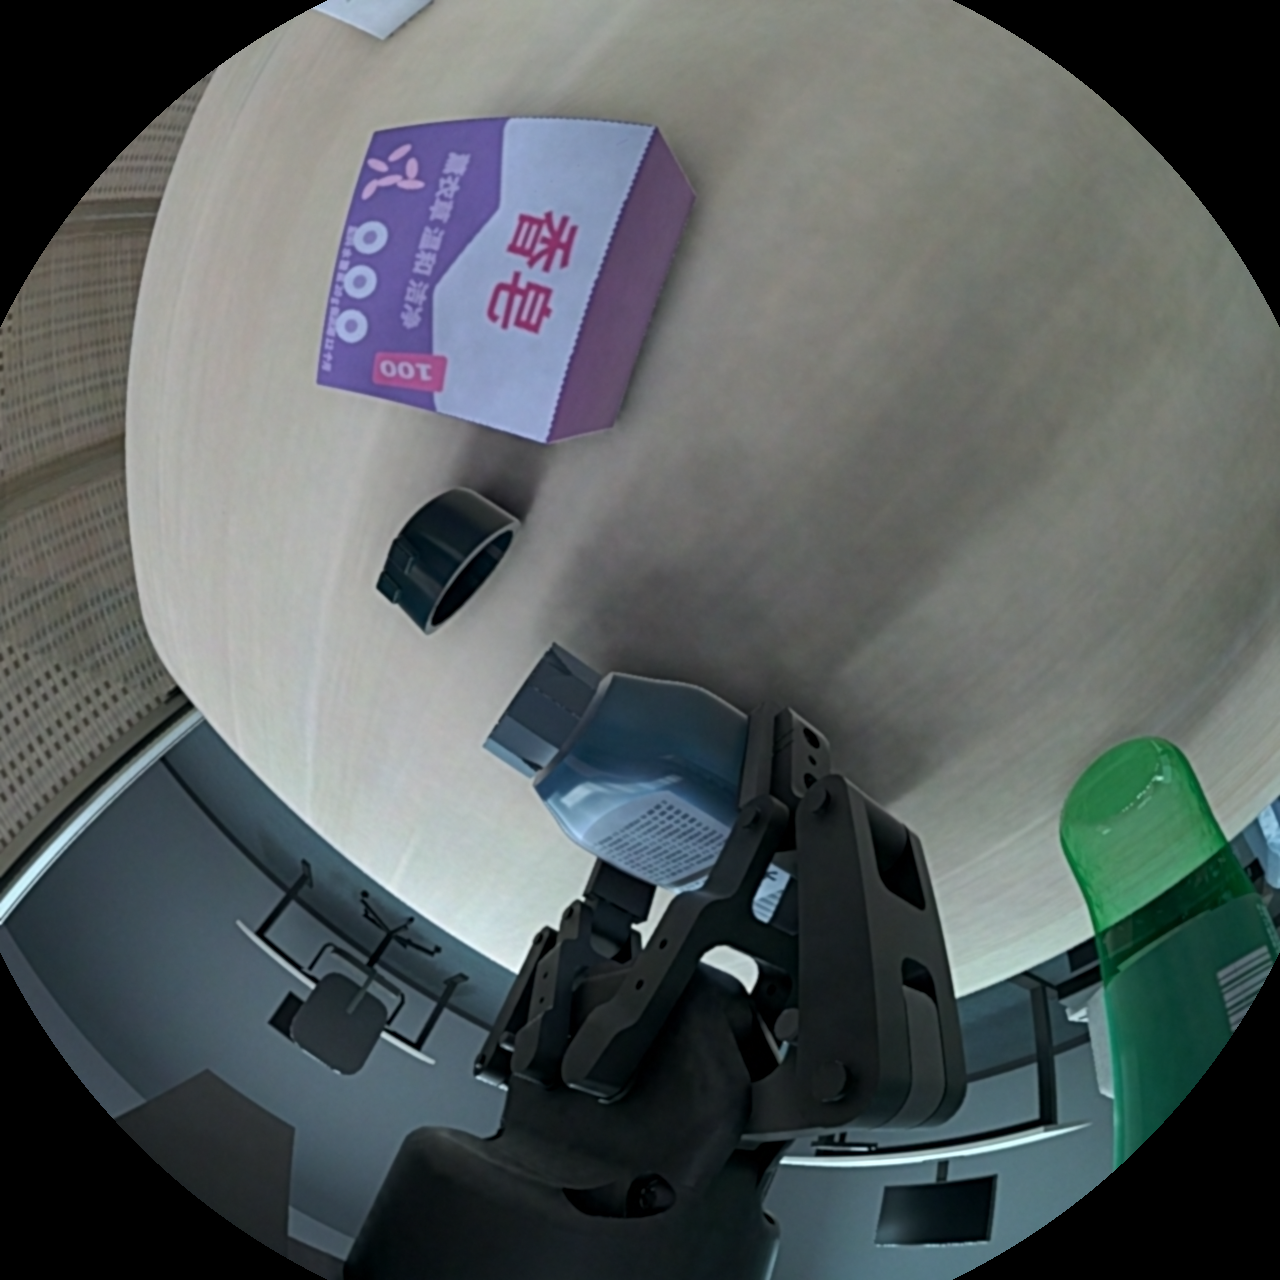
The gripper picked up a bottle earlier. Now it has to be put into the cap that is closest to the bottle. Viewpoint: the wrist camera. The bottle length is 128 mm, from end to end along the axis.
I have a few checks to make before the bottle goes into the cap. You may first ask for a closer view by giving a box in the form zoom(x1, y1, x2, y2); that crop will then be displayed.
zoom(230, 400, 760, 930)
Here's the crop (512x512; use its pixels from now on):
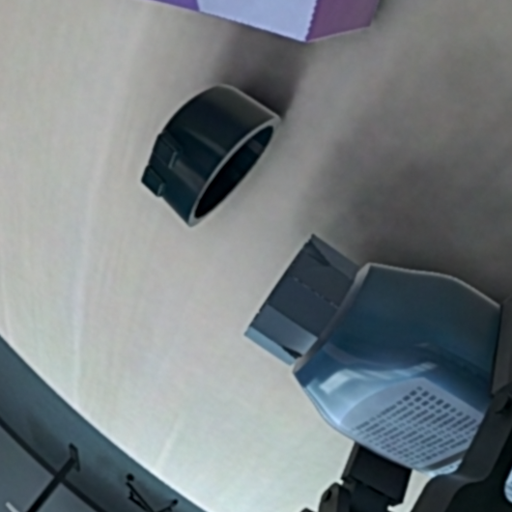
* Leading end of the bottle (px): [277, 283]
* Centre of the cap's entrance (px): [234, 172]
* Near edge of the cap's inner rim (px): [226, 160]
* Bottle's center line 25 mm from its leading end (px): [348, 332]
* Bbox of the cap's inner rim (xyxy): [193, 125, 273, 218]
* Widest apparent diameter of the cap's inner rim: 119 px
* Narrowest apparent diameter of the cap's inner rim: 25 px
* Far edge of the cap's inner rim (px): [240, 181]
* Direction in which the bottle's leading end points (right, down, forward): [-0.79, -0.59, -0.16]
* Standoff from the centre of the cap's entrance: 30.1 mm
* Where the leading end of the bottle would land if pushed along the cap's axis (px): [198, 215]
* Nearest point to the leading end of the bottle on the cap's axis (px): [313, 239]
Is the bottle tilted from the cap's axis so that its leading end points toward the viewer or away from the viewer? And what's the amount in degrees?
1 degree toward
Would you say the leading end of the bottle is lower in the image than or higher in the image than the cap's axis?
Lower
